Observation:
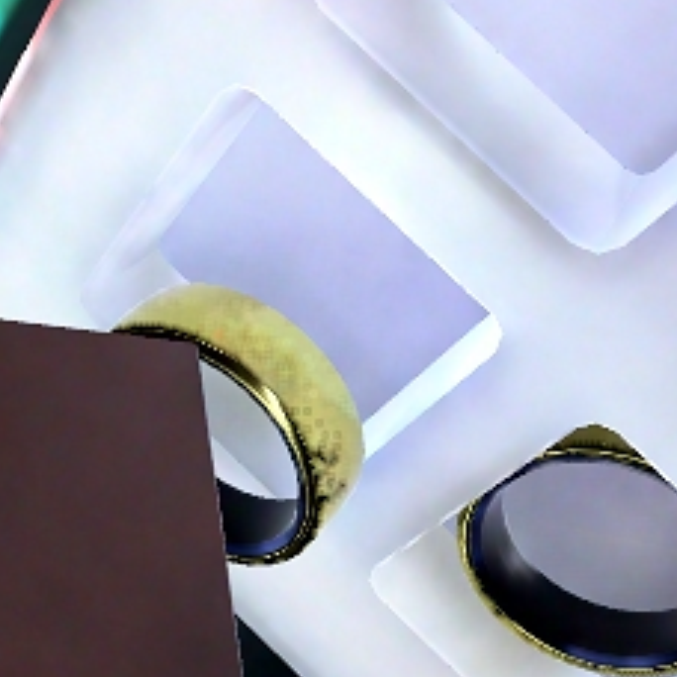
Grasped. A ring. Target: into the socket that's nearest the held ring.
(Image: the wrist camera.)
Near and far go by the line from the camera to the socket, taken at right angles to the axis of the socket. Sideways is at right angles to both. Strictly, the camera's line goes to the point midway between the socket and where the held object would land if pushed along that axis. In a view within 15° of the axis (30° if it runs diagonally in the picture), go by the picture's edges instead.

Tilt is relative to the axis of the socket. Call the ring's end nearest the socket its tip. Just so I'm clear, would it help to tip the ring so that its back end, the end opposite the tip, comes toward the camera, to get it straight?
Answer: Yes
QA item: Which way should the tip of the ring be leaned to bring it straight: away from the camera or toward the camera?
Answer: The tip should be leaned 9° away from the camera.
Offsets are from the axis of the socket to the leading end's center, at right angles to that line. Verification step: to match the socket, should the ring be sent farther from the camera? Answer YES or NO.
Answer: NO
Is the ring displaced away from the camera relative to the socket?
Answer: Yes
